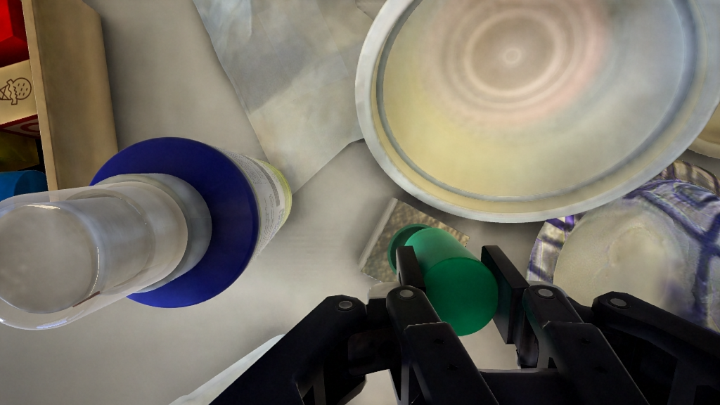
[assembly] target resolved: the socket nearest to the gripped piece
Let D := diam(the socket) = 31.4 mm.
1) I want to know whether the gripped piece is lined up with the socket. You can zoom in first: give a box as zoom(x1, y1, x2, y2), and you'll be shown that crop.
zoom(370, 200, 540, 370)
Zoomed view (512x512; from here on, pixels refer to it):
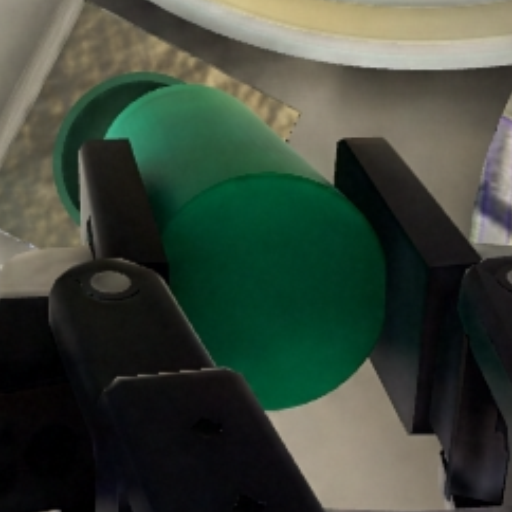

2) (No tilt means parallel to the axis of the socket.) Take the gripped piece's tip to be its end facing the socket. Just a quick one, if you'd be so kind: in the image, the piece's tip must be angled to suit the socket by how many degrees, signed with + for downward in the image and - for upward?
+3°

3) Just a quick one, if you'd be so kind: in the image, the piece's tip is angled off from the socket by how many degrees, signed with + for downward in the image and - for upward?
-3°

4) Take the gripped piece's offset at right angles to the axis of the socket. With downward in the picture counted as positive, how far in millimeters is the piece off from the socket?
-5 mm

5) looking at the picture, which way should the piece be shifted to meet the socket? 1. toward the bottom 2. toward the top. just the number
1

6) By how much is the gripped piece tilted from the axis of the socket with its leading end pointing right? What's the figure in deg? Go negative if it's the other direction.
6

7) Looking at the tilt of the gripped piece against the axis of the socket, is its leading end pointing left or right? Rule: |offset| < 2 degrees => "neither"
right
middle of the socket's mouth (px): (141, 161)
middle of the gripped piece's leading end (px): (185, 170)
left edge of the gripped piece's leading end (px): (97, 169)
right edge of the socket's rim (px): (221, 160)
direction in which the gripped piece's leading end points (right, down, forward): [0.01, -0.12, 0.99]
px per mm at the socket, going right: 5.1
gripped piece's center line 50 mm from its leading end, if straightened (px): (289, 245)
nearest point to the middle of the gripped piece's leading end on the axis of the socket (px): (187, 197)
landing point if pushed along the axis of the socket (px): (140, 138)
